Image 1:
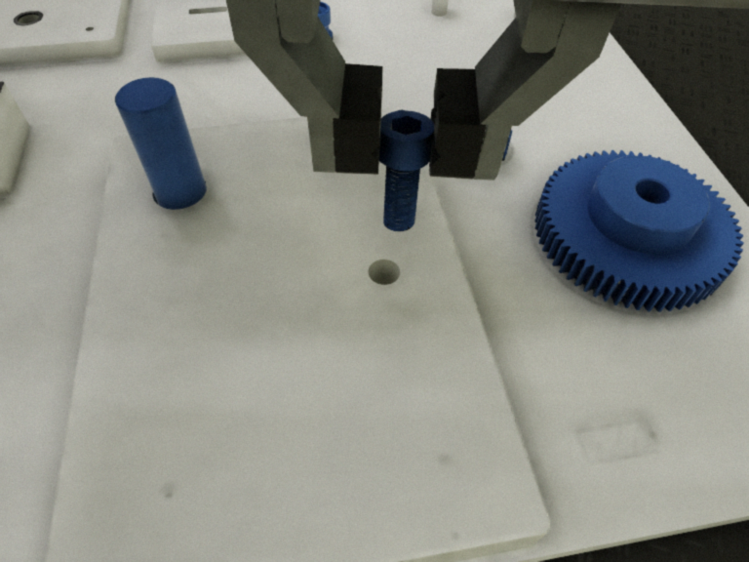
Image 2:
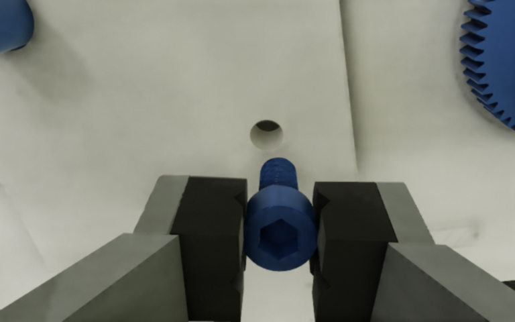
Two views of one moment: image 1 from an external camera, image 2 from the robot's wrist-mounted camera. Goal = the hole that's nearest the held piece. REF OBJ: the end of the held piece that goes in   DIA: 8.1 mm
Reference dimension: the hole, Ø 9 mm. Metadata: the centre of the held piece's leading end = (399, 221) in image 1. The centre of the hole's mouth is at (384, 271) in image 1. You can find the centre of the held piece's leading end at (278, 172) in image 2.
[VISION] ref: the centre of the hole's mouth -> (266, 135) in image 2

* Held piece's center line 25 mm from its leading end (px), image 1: (405, 136)
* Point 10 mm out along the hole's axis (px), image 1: (385, 249)
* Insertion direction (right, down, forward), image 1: [-0.01, 0.60, 0.80]
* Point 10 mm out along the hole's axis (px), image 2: (265, 151)
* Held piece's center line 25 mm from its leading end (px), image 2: (279, 230)
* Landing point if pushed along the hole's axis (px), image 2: (278, 135)
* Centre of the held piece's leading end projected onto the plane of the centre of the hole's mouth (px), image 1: (395, 271)

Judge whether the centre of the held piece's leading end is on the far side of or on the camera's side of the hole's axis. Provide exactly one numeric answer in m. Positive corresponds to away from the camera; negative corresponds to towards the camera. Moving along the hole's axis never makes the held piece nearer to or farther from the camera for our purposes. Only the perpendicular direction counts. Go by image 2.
-0.0003

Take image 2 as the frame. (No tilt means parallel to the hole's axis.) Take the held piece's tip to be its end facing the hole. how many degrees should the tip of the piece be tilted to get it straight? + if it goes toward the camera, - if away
+6.2°

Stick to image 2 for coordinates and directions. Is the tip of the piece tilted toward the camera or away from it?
away

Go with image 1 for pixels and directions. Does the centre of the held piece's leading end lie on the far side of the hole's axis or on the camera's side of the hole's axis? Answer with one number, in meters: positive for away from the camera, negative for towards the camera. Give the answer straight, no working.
+0.0003
